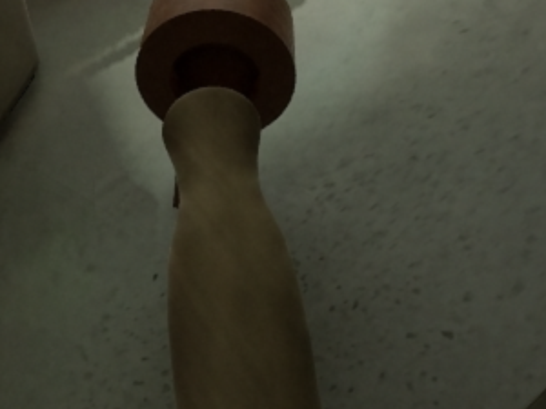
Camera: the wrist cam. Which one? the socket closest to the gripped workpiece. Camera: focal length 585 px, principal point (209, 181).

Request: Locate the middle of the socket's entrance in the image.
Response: (214, 81)
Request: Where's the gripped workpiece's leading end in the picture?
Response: (210, 120)
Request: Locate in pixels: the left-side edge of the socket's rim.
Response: (169, 77)
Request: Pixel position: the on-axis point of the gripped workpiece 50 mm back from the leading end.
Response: (222, 216)
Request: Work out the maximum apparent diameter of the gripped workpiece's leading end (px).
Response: 89 px
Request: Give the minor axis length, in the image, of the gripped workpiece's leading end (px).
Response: 69 px
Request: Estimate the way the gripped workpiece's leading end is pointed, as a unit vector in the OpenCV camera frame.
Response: [-0.08, -0.71, 0.70]
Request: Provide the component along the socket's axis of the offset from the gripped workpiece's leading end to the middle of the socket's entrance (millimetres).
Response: 28 mm
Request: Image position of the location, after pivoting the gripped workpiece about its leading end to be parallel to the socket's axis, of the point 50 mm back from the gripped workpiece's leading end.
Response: (199, 220)
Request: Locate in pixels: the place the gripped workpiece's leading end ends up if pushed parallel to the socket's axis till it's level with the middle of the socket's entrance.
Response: (215, 77)
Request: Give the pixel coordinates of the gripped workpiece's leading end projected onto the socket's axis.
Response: (210, 125)
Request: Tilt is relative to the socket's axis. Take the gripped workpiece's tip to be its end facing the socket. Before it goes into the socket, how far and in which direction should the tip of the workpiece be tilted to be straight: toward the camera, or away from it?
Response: 3° toward the camera
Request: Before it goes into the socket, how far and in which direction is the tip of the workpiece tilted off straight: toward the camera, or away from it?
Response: 3° away from the camera
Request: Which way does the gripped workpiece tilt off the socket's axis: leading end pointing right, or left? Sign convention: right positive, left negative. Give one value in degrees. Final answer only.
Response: -8
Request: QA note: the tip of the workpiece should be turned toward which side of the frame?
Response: Right
